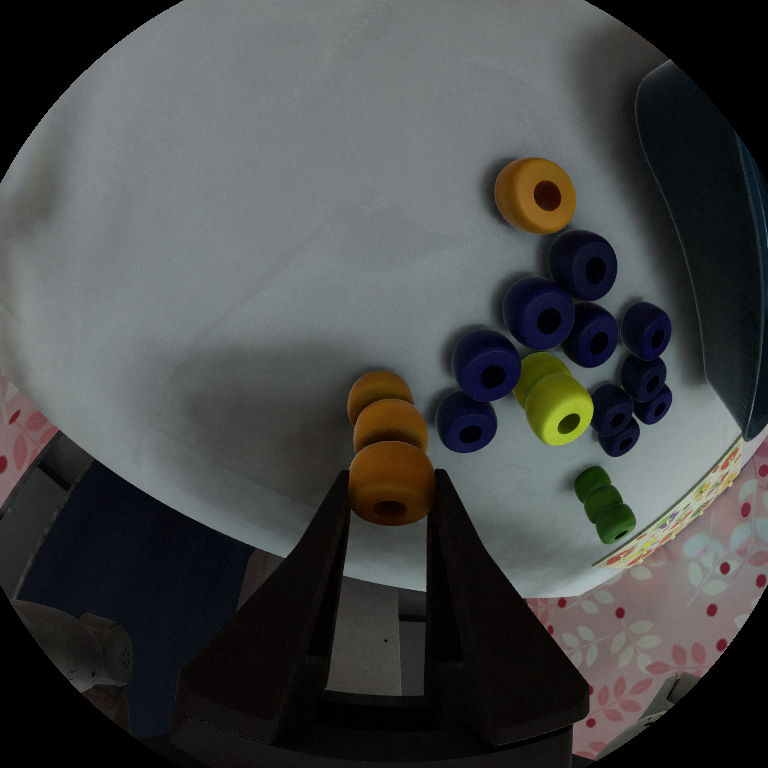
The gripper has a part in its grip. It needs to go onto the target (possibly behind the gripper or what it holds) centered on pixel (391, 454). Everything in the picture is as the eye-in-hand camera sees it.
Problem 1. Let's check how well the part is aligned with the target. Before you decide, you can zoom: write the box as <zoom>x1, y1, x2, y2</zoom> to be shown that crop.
<zoom>300, 380, 460, 540</zoom>
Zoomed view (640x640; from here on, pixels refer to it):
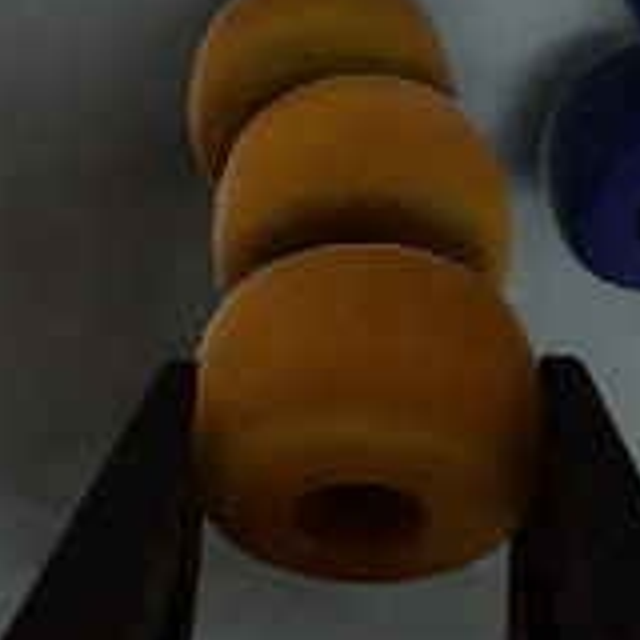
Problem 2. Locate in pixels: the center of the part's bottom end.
(369, 333)
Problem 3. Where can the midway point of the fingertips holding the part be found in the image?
(367, 397)
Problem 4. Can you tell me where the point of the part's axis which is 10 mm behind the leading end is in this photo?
(364, 429)
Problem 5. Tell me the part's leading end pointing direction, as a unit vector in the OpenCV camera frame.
[0.06, -0.59, 0.80]
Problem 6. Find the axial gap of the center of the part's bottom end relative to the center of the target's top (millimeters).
6 mm
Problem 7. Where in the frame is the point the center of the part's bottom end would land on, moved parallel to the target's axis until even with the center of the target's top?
(367, 281)
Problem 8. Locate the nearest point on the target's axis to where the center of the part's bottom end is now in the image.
(368, 350)
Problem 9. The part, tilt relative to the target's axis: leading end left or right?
Right
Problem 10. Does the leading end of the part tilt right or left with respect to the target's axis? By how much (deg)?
Right, 4.2 degrees
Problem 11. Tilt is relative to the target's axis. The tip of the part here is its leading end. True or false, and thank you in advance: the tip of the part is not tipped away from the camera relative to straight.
True
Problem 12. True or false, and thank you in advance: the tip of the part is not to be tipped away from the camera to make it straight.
False
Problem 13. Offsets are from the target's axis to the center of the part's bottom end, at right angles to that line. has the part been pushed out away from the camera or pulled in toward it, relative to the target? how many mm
pulled in toward the camera, 2 mm
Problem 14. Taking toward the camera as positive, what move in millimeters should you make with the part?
-2 mm
